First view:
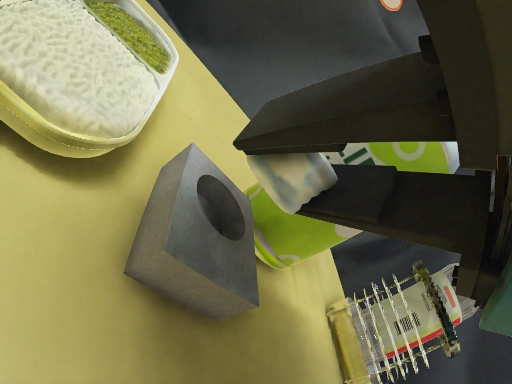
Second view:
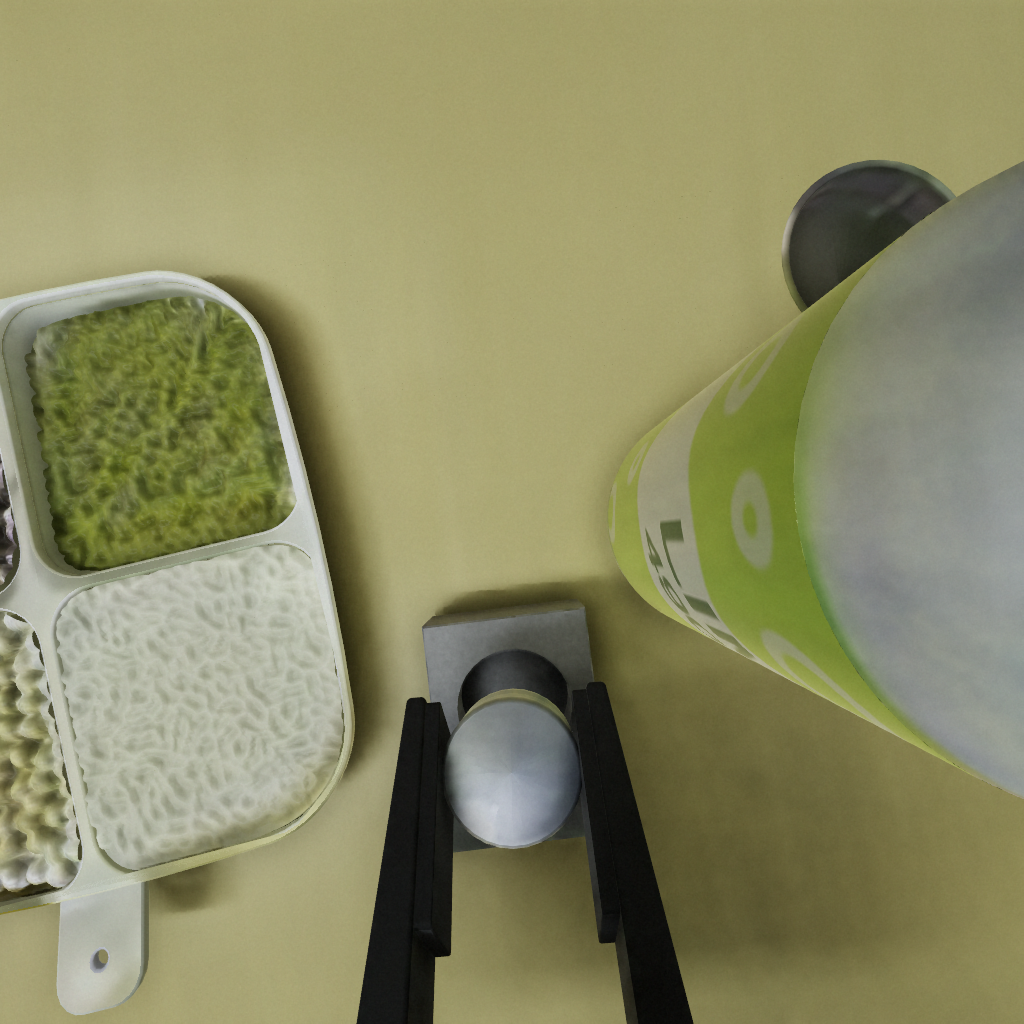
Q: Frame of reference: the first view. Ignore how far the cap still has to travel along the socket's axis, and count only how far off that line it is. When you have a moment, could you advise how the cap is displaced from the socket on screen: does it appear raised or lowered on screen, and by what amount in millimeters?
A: Lowered, 1.8 mm
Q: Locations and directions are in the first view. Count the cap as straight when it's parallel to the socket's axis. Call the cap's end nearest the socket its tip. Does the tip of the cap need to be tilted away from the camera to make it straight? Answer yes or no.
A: yes
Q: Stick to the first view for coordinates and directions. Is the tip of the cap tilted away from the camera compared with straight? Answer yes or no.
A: no
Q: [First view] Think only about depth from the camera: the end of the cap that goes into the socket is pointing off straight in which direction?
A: Toward the camera
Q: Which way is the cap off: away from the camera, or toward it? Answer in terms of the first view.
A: toward
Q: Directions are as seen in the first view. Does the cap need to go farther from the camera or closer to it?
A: Farther from the camera, by 3.6 mm.
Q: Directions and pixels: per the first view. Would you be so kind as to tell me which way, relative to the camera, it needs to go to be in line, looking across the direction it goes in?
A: Away from the camera
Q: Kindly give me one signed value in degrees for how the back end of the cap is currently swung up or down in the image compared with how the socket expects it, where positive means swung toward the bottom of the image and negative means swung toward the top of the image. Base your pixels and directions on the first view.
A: -5.3°
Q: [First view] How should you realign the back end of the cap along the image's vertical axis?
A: Tilt it down
